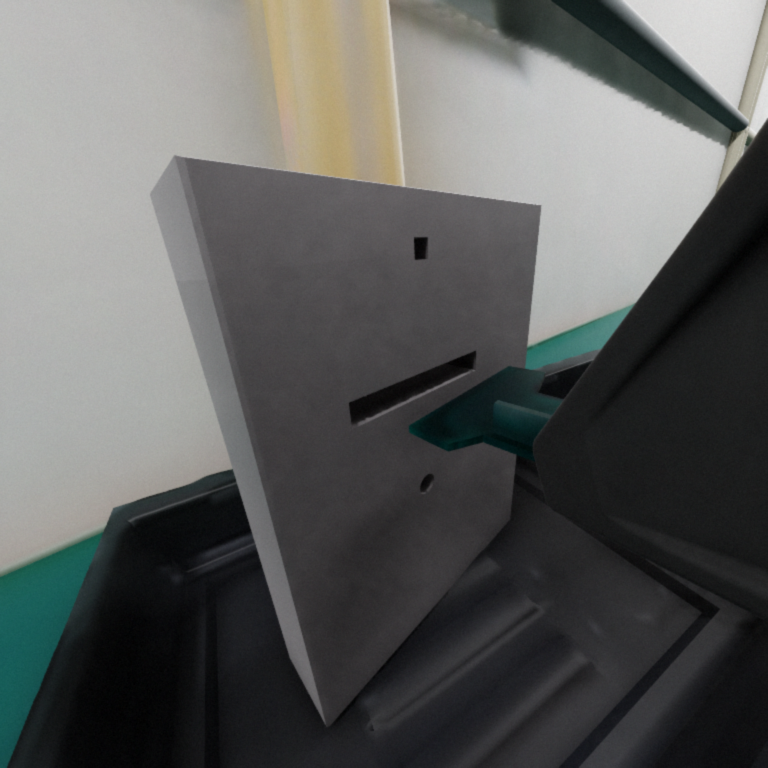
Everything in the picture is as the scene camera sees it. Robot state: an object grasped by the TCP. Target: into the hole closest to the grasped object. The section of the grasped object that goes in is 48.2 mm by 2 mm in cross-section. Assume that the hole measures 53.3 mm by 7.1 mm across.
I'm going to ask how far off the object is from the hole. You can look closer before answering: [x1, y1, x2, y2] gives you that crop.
[300, 240, 580, 520]
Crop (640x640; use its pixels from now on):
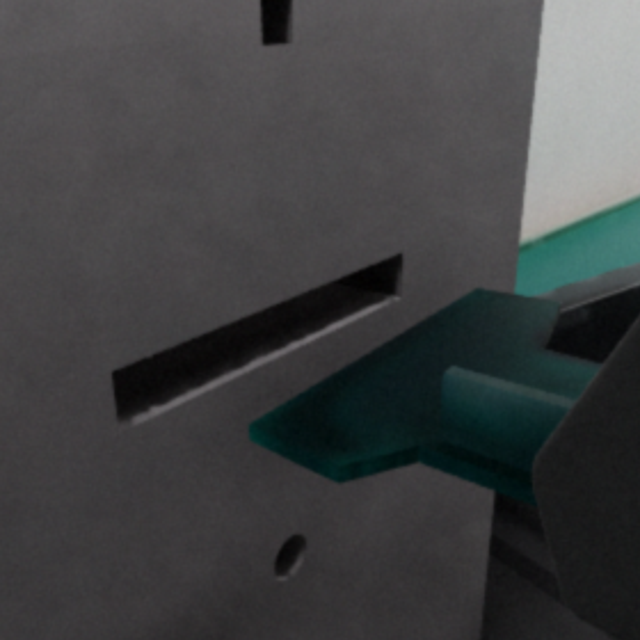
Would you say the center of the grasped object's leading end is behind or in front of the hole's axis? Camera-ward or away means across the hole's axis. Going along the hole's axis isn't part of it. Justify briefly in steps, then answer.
Leading end at [375, 351], hole at [284, 327]
Gap along the axis ≈ 8.5 mm
Pushed straight in, it lands at [322, 336]
Its miss has a component of 38.0 px away from the viewer
Scale that way ≈ 4.59 px/mm
Offset = 38.0 / 4.59 = 8.3 mm
=> behind
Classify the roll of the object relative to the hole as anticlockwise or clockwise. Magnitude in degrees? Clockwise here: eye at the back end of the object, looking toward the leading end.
anticlockwise, 3°
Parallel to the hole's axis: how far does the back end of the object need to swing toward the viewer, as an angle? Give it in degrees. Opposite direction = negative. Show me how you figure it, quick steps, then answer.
If it were straight, the object would be seen about 60° from end-on
It's seen about 60° from end-on
Its back end leans 60 - 60 = 0°
=> 0
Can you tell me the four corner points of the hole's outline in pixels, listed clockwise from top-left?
[111, 372], [403, 252], [401, 297], [119, 433]
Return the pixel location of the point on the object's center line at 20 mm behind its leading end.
[537, 400]
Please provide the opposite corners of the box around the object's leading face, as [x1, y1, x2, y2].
[248, 286, 468, 440]
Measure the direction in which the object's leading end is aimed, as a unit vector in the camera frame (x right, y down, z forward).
[-0.68, -0.24, 0.69]
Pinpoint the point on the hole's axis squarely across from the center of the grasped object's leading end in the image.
[339, 343]
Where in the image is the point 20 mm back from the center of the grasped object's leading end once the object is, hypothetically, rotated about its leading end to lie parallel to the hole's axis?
[537, 398]
